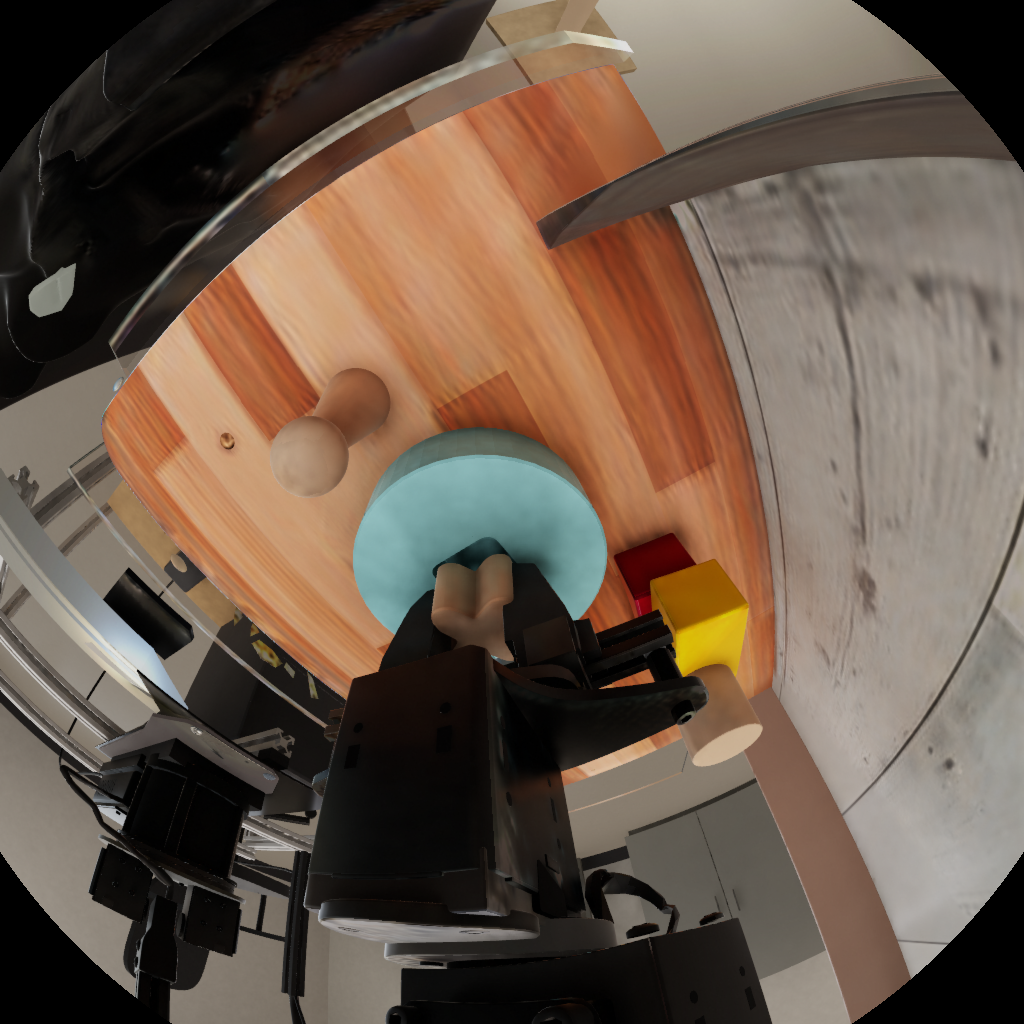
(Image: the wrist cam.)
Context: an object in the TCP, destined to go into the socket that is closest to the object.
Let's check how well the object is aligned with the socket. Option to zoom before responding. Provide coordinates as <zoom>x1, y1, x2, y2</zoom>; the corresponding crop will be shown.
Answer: <zoom>420, 510, 580, 670</zoom>
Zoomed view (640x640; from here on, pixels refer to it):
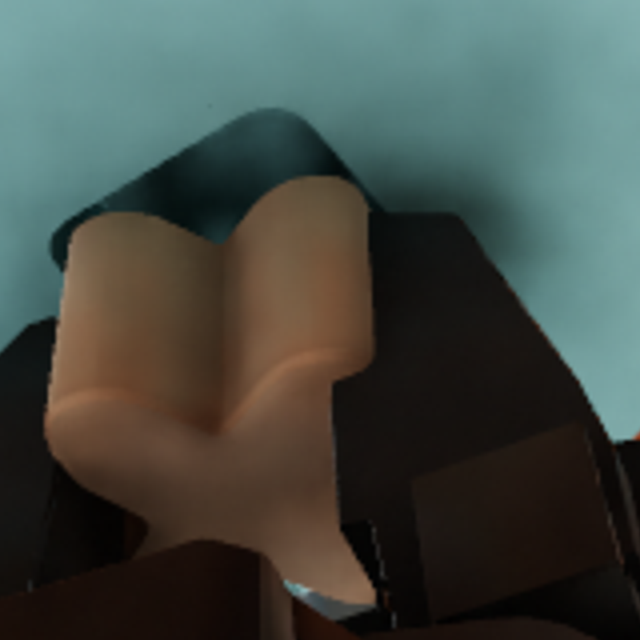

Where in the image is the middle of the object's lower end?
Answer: (242, 317)

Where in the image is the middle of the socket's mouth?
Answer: (245, 267)

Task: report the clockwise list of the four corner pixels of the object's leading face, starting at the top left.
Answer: (58, 222), (358, 161), (415, 403), (140, 454)

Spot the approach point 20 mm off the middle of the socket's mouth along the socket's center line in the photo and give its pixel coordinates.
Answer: (255, 424)

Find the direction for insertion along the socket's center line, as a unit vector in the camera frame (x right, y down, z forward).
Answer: [-0.10, -0.50, 0.86]

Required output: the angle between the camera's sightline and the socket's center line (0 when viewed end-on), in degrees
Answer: 39°

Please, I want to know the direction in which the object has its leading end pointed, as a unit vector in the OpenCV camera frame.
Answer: [-0.07, -0.43, 0.90]

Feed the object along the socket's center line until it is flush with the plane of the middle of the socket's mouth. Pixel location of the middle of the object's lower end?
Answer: (241, 291)

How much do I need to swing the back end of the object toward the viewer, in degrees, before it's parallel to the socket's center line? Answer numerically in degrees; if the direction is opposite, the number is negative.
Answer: -5

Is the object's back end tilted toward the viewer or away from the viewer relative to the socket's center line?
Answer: toward

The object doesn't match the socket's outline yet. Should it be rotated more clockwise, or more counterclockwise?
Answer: It should be rotated more counterclockwise.

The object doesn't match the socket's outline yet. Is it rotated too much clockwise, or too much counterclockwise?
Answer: It's rotated too much clockwise.

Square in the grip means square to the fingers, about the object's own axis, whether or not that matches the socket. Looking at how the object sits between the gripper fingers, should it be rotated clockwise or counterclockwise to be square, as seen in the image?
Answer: Counterclockwise

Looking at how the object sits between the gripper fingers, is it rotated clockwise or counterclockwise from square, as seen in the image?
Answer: Clockwise

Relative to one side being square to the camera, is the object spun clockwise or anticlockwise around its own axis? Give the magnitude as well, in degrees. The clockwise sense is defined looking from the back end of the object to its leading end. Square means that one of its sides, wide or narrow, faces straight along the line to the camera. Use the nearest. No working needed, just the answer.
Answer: anticlockwise, 13°

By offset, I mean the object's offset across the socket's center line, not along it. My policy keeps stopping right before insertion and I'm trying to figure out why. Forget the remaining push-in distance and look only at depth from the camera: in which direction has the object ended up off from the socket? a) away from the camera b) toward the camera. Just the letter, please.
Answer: a
